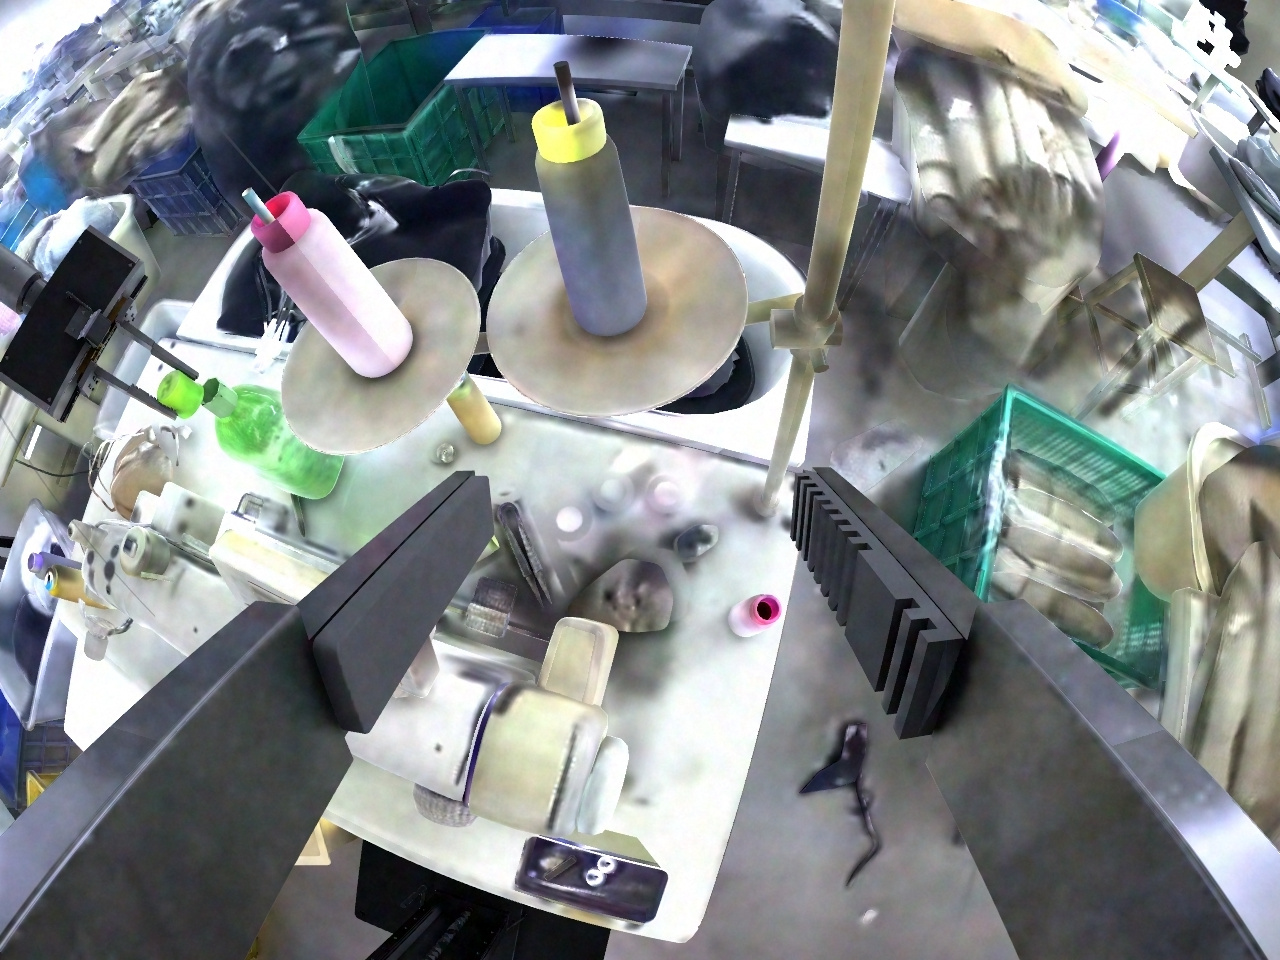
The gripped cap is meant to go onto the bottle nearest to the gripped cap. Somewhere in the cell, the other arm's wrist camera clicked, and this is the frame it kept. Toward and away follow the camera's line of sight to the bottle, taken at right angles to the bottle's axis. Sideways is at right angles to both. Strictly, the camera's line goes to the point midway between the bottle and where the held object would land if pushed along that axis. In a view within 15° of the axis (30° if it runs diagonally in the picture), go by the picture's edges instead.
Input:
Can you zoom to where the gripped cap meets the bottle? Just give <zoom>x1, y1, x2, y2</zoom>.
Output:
<zoom>130, 350, 230, 450</zoom>
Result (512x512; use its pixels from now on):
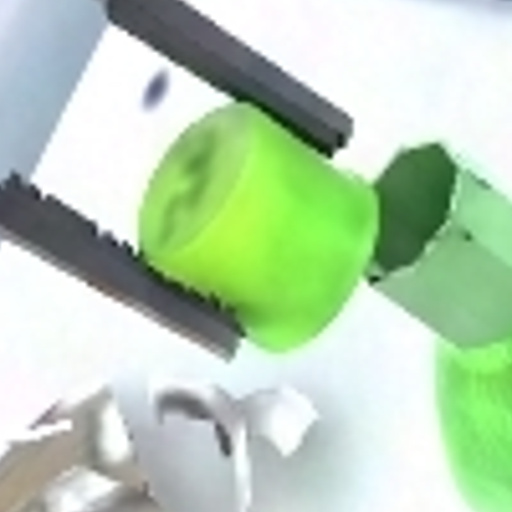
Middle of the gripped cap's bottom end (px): (312, 264)
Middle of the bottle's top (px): (404, 208)
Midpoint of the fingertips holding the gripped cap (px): (286, 237)
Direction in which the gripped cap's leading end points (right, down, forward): [0.03, 0.39, 0.92]
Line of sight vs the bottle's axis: 53 deg
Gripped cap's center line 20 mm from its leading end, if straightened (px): (244, 216)
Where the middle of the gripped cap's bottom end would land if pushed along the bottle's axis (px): (324, 273)
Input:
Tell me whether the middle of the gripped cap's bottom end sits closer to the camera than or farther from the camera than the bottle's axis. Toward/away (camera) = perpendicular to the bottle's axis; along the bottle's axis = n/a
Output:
Farther
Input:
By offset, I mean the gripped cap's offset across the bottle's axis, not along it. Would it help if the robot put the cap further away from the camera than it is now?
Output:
No
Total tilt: 4 deg
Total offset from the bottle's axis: 21.7 mm
